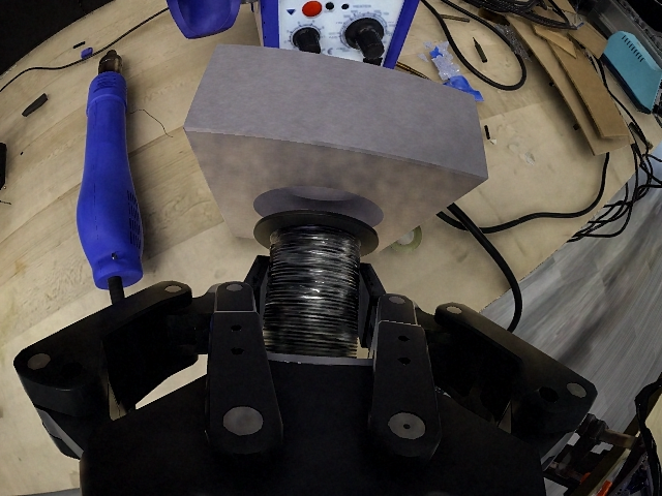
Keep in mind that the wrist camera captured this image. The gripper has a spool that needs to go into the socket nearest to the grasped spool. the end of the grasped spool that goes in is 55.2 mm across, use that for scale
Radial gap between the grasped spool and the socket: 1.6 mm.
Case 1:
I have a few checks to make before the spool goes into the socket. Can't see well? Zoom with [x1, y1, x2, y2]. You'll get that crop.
[260, 150, 500, 390]
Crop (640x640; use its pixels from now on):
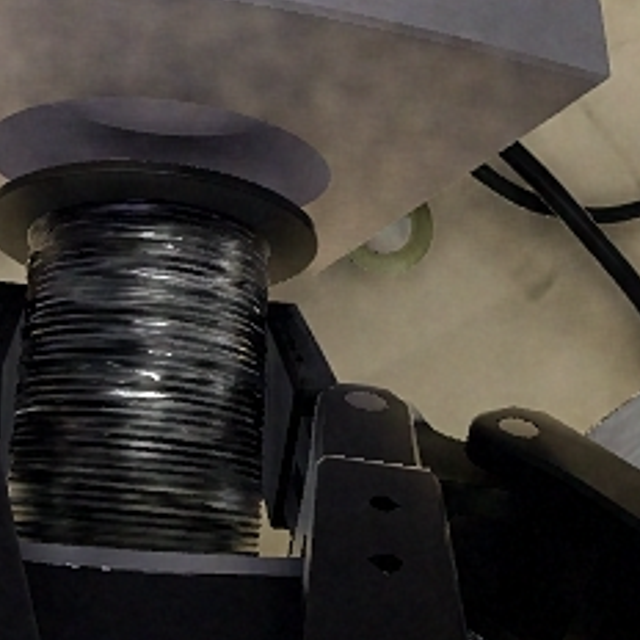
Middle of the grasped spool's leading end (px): (150, 235)
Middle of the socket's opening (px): (155, 171)
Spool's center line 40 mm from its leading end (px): (130, 479)
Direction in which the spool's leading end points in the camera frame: [0.06, -0.94, 0.34]
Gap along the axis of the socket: 11.1 mm
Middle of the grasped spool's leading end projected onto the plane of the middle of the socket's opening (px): (156, 172)
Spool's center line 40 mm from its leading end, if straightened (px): (128, 480)
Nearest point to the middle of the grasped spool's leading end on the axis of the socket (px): (149, 234)
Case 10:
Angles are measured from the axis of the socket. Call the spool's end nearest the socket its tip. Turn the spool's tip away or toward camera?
toward
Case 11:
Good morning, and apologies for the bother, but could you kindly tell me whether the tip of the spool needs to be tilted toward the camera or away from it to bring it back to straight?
Toward
